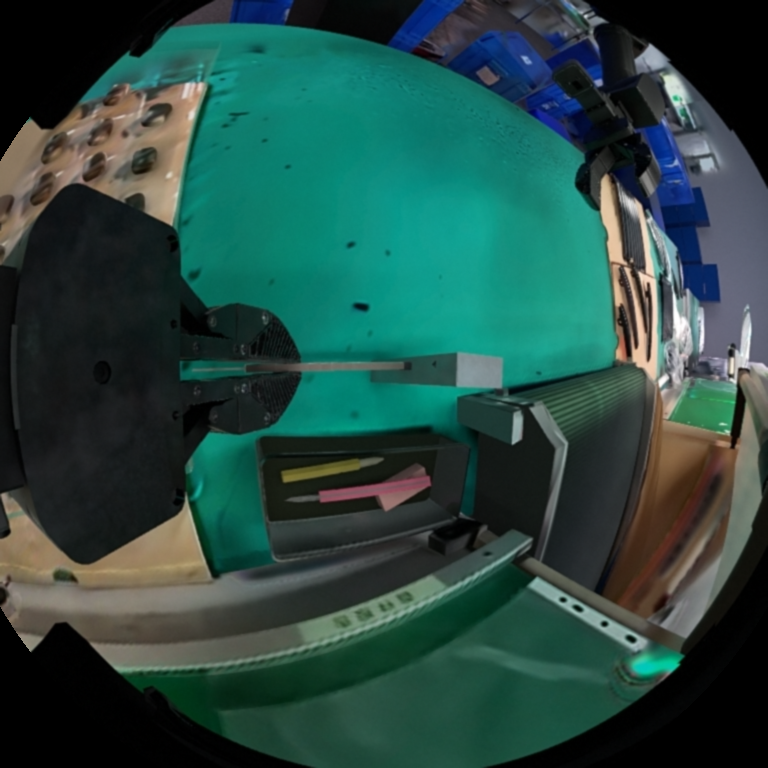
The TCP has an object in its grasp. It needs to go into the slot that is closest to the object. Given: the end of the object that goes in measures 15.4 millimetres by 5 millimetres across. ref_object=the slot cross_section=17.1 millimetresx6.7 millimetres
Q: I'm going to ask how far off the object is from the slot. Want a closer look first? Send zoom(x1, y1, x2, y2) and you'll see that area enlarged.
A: zoom(330, 310, 430, 410)
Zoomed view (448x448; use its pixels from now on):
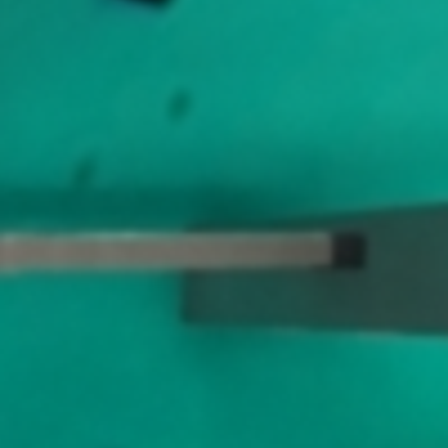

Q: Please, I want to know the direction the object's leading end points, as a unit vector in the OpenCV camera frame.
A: [0.90, -0.03, 0.44]

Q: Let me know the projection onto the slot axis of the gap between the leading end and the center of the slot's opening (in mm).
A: 3 mm

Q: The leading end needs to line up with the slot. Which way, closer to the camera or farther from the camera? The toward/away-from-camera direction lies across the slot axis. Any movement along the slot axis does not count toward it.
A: closer

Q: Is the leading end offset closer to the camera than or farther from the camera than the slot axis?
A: farther

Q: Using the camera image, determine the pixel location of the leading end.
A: [312, 249]

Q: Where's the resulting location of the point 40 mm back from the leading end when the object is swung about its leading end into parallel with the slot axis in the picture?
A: [86, 234]

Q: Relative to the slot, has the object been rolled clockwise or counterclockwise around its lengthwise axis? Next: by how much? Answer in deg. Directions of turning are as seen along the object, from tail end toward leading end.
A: clockwise, 3 degrees

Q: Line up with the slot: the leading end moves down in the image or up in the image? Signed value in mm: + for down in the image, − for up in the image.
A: 0

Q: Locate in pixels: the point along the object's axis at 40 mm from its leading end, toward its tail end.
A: [84, 251]

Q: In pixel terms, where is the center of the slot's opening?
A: [338, 249]

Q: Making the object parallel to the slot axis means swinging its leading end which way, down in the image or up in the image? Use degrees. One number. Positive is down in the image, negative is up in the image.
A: 4
